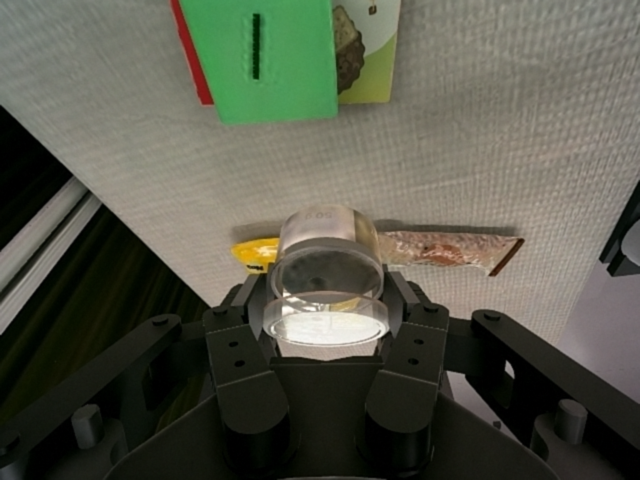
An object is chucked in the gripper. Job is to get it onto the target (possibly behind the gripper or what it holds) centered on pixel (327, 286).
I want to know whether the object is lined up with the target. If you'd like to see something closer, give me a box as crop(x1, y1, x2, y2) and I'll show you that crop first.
crop(230, 180, 470, 420)
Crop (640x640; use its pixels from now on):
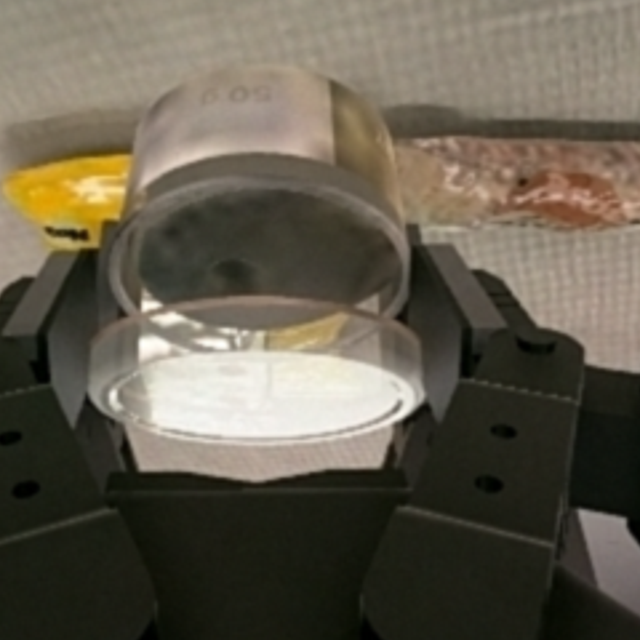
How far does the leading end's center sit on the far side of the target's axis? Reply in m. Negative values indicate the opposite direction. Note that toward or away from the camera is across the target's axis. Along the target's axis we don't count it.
+0.0064
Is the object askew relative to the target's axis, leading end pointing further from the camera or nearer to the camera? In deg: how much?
nearer, 12°
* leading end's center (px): (256,362)
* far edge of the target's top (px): (259,365)
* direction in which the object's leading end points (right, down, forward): [0.01, -0.85, 0.53]
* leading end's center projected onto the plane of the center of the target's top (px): (257,304)
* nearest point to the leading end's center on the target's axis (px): (260,343)
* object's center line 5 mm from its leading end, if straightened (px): (256,386)
